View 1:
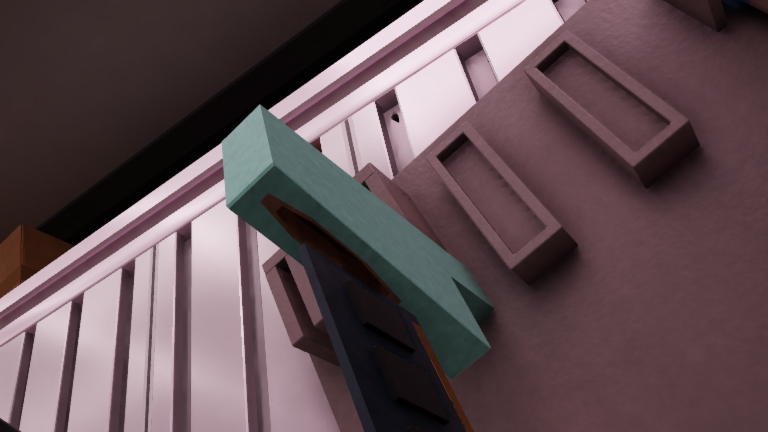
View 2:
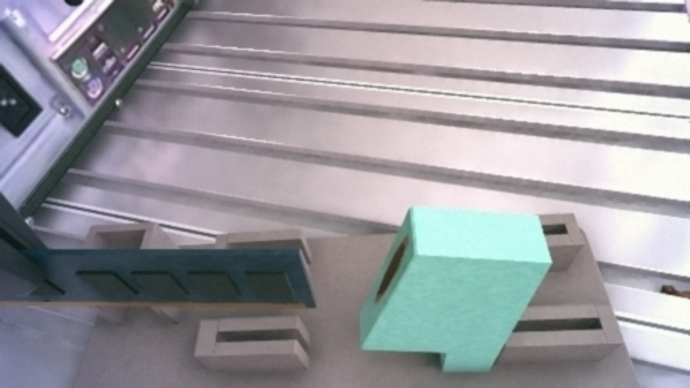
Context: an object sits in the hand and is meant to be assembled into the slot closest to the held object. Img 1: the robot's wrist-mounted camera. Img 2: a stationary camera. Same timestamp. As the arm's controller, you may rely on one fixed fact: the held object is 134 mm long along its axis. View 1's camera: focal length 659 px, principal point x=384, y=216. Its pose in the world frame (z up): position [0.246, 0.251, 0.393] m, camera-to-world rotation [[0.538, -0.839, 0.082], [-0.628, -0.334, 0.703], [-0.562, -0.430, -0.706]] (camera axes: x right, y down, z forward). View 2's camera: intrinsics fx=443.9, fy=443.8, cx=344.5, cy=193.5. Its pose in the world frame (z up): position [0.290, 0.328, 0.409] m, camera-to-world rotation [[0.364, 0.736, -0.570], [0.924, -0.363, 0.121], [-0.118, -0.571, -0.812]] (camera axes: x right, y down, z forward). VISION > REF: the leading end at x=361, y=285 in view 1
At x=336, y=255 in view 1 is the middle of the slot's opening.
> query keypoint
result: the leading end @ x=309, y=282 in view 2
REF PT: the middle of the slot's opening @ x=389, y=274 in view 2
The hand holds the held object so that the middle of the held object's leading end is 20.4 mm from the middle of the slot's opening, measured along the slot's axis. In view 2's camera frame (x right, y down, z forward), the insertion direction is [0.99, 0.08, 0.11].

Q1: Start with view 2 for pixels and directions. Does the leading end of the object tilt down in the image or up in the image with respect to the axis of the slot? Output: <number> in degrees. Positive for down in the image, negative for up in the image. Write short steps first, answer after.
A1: Leading end at x=309, y=282
50 mm back along its center line: x=104, y=282
If it were straight, that would be at x=82, y=269
The difference has a component of 12.2 px down in the image
At about 4.45 px/mm, that's 12.2 / 4.45 = 2.7 mm
Its tail end leans asin(2.7 / 50) = 3° that way, so its leading end points up in the image
Answer: -3
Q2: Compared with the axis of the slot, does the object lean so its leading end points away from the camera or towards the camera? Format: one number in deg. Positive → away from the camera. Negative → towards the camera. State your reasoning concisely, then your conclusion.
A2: If it were straight, the object would be seen about 87° from end-on
It's seen about 99° from end-on
Its tail end leans 99 - 87 = 12° away from the camera, so its leading end points towards the camera
Answer: -12
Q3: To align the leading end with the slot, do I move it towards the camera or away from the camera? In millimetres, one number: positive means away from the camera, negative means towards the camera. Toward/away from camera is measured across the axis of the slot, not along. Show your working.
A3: View 2: leading end at x=309, y=282, slot at x=389, y=274
View 1: leading end at x=361, y=285, slot at x=336, y=255
Let g be the gap along the axis, d the offset away from view 2's camera, and s the offset downward in view 2
s ≈ 2.9 mm
In view 2 it looks 18.4 mm out along the axis: 0.98 g + 0.22 d = 18.4
In view 1 it looks 5.9 mm out along the axis: 0.57 g + 0.82 d - 0.06 s = 5.9
Solving: g = 20.3 mm, d = -6.7 mm
Answer: 6.7
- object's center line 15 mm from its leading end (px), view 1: x=393, y=355
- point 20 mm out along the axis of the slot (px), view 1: x=356, y=318
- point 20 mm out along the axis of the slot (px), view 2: x=310, y=269
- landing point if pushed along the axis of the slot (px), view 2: x=395, y=286
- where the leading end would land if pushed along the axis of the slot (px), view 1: x=339, y=222
